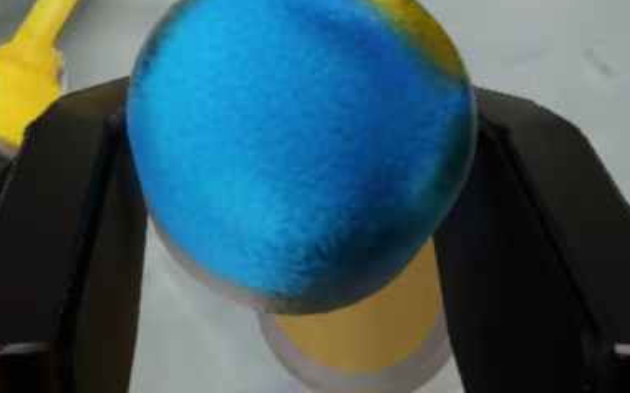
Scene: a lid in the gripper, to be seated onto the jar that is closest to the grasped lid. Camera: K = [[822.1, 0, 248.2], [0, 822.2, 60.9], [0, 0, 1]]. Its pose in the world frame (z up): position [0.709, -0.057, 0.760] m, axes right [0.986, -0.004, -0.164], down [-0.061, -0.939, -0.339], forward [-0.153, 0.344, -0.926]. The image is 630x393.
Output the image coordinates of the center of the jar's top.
[353, 278]
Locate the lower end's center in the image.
[290, 165]
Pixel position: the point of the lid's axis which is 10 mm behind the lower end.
[296, 129]
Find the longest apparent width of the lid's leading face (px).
297
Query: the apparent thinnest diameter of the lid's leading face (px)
277
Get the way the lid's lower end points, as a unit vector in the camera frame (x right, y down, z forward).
[-0.02, 0.48, 0.88]
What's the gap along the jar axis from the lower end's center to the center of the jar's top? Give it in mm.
Can't tell exactly from nearly end-on: roughly 16 to 28 mm. A look from the side would settle it.
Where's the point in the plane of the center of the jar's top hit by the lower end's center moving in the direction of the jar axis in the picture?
[308, 199]
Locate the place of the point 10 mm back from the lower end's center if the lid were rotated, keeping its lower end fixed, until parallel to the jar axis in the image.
[278, 143]
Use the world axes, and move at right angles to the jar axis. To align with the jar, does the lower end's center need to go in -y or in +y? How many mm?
10.5 mm -y
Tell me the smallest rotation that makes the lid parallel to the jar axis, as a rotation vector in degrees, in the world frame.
[8, -11, 0]
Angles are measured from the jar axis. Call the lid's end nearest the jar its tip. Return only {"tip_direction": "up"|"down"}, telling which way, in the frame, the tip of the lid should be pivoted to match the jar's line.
{"tip_direction": "up"}
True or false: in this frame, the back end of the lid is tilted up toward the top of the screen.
True
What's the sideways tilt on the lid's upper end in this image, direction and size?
Right, 10.7°
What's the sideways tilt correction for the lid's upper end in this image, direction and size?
Left, 10.7°
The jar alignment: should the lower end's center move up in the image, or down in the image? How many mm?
10.5 mm down
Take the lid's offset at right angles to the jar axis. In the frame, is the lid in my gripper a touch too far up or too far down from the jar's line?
up
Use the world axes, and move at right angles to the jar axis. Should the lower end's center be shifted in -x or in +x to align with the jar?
+x
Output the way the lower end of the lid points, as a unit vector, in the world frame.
[-0.19, -0.15, -0.97]
